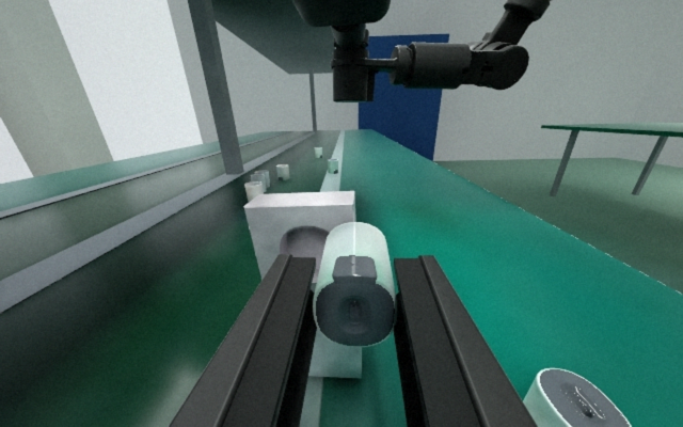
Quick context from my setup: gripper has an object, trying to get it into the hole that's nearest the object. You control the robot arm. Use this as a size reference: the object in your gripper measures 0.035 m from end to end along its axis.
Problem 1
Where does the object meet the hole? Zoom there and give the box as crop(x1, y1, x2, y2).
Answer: crop(250, 170, 500, 420)
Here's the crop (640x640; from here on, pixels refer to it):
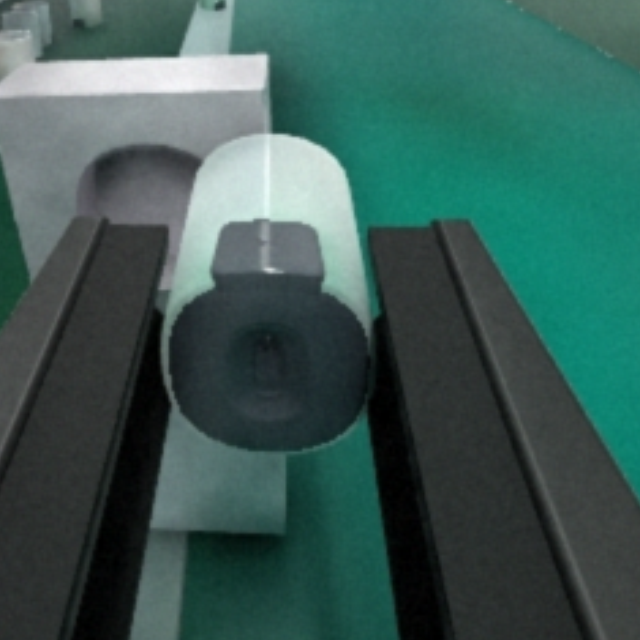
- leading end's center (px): (270, 211)
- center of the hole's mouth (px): (153, 220)
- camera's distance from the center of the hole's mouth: 10.8 cm
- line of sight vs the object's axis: 32.5°
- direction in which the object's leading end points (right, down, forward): [0.07, -0.39, 0.92]
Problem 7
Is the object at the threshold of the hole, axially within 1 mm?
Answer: yes
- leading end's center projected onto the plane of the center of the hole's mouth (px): (270, 210)
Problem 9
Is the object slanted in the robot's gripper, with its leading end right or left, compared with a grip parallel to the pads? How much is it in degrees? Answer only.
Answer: left, 0.2°
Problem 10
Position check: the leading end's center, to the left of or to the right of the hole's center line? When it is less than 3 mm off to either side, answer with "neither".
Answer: right
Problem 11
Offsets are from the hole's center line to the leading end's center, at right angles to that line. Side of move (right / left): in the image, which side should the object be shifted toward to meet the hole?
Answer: Left
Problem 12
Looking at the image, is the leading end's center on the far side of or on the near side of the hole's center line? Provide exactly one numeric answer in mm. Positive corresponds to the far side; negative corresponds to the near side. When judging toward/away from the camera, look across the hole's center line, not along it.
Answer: -7.2
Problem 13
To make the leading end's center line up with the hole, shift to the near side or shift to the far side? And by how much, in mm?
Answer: far side, 7.2 mm
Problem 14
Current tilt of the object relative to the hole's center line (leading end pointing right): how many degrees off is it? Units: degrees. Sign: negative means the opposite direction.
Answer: -0.8
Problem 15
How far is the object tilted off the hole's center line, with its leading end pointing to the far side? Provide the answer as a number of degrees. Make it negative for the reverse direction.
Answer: 0.4
